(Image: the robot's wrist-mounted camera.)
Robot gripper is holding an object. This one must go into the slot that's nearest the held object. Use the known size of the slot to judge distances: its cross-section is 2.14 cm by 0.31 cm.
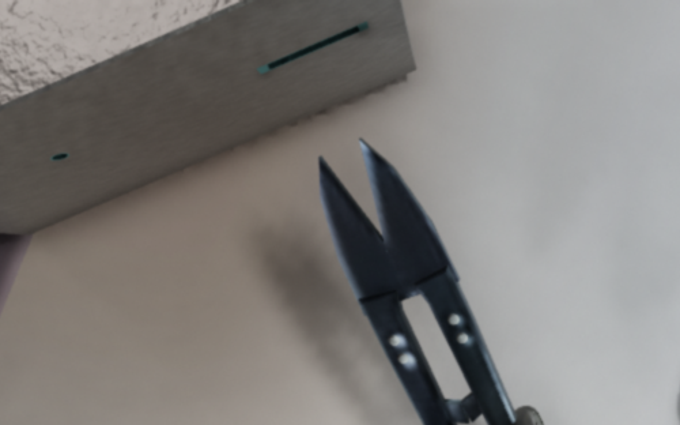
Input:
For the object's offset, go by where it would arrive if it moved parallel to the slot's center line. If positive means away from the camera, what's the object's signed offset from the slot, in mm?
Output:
-5 mm
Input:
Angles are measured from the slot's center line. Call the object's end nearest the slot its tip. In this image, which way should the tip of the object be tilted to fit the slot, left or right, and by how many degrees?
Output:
Right, 2.7 degrees
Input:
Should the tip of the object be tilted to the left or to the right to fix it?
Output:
The tip should be tilted to the right.
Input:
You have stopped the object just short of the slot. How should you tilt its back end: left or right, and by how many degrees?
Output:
Left, 2.7°
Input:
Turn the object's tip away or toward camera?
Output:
away
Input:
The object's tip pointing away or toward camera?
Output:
toward
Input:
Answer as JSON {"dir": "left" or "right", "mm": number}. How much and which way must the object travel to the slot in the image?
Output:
{"dir": "right", "mm": 3}
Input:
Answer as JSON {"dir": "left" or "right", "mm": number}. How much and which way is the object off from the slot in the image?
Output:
{"dir": "left", "mm": 3}
